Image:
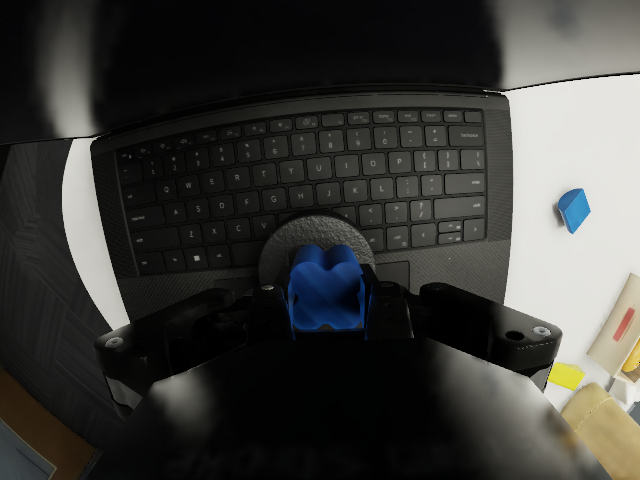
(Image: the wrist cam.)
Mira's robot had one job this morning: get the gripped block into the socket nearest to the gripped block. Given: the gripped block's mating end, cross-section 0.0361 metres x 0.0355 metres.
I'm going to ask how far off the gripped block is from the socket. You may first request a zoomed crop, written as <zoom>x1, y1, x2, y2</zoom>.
<zoom>280, 200, 410, 330</zoom>
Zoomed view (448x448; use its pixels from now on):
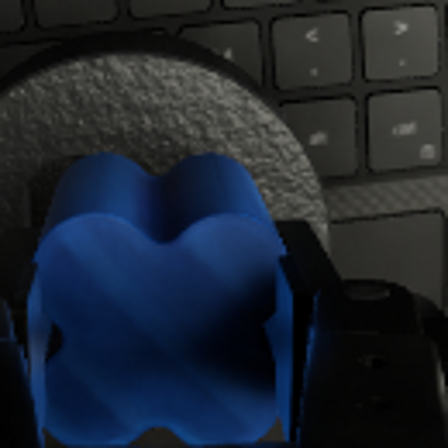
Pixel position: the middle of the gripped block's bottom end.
(155, 252)
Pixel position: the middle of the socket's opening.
(128, 255)
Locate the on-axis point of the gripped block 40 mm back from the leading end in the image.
(161, 334)
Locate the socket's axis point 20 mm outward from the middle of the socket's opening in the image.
(131, 297)
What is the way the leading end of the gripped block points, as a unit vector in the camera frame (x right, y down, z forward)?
[0.00, -0.18, 0.98]
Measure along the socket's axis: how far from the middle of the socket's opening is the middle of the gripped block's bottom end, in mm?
15.8 mm
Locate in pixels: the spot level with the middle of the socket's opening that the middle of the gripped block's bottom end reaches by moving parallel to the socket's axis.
(152, 222)
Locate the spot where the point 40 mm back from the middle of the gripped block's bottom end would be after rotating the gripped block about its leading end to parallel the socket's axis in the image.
(168, 355)
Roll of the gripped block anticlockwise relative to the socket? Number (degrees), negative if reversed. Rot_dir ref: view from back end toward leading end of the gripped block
-1
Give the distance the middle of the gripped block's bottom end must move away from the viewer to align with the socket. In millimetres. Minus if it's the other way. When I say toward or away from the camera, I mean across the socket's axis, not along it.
6.3
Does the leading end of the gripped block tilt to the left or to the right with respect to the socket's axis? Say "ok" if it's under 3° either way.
ok
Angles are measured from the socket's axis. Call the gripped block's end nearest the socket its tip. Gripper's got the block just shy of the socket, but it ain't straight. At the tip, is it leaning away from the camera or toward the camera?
Away
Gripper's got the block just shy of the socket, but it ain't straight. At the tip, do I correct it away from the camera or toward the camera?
Toward
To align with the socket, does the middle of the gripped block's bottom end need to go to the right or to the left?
Left
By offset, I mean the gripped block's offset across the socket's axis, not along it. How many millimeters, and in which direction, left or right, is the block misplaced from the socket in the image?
4.9 mm, right
